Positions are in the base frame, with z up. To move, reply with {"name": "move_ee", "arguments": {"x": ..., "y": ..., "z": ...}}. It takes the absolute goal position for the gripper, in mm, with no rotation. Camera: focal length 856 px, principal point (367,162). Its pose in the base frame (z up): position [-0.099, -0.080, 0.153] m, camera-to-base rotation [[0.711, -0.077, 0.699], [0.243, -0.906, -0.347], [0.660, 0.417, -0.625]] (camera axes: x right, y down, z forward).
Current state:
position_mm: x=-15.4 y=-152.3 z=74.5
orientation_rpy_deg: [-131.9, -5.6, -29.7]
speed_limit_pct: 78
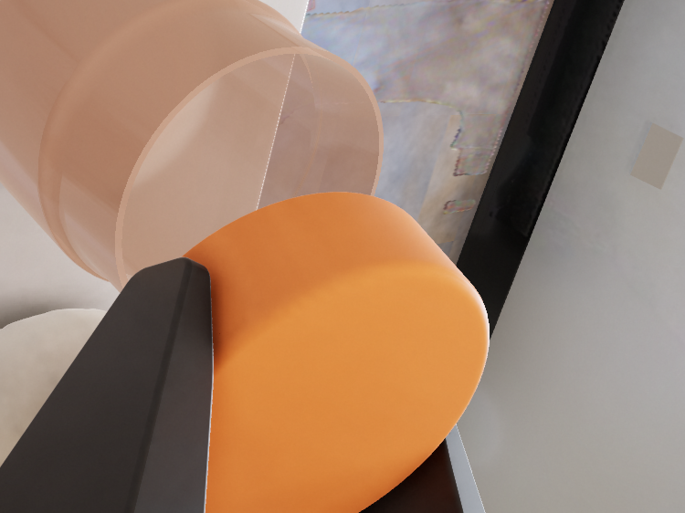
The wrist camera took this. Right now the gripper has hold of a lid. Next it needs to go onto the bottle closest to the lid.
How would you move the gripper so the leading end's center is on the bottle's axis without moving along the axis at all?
{"name": "move_ee", "arguments": {"x": -20.0, "y": -130.4, "z": 74.5}}
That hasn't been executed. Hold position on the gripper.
{"name": "move_ee", "arguments": {"x": -15.4, "y": -152.3, "z": 74.5}}
